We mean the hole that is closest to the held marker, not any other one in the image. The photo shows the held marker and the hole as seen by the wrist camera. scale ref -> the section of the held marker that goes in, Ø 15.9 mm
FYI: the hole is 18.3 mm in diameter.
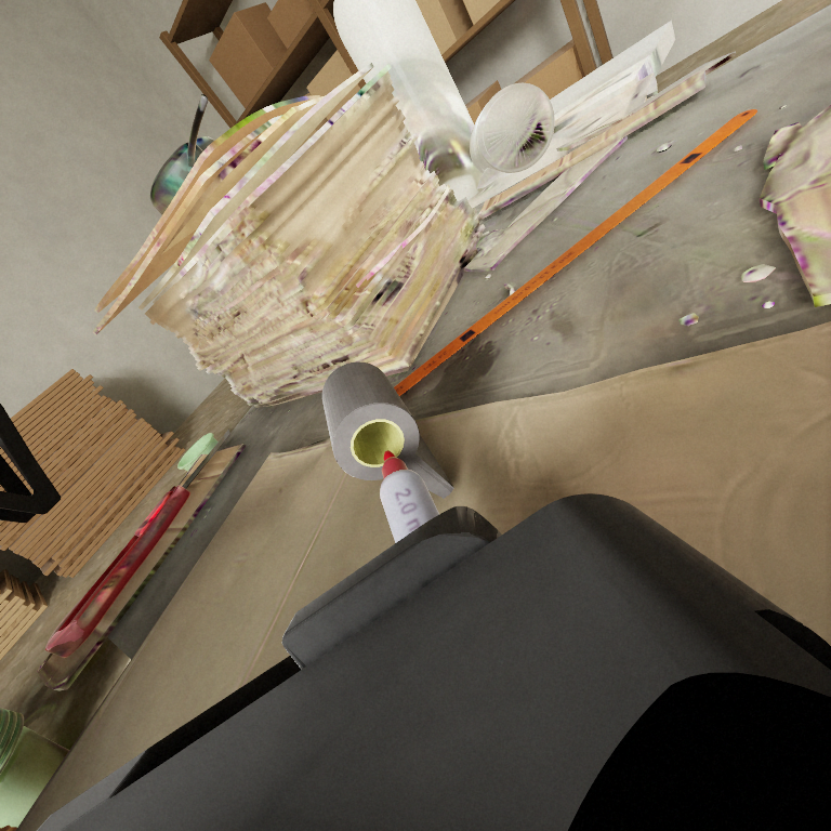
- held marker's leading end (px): (387, 452)
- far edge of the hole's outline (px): (385, 462)
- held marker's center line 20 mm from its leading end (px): (402, 490)
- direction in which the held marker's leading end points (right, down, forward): [-0.32, -0.59, 0.74]
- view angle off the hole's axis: 31 degrees
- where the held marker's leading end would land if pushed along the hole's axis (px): (386, 451)
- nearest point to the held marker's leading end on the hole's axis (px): (377, 444)
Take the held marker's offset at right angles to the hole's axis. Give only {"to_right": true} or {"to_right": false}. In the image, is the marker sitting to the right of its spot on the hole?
{"to_right": true}
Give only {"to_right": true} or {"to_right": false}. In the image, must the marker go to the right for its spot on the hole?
{"to_right": false}
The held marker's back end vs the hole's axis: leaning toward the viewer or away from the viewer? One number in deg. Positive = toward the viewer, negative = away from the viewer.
-12
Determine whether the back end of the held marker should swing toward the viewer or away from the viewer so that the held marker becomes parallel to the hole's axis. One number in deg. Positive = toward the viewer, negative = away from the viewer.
12
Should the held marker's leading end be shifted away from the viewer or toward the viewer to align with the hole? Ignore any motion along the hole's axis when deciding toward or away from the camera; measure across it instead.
toward
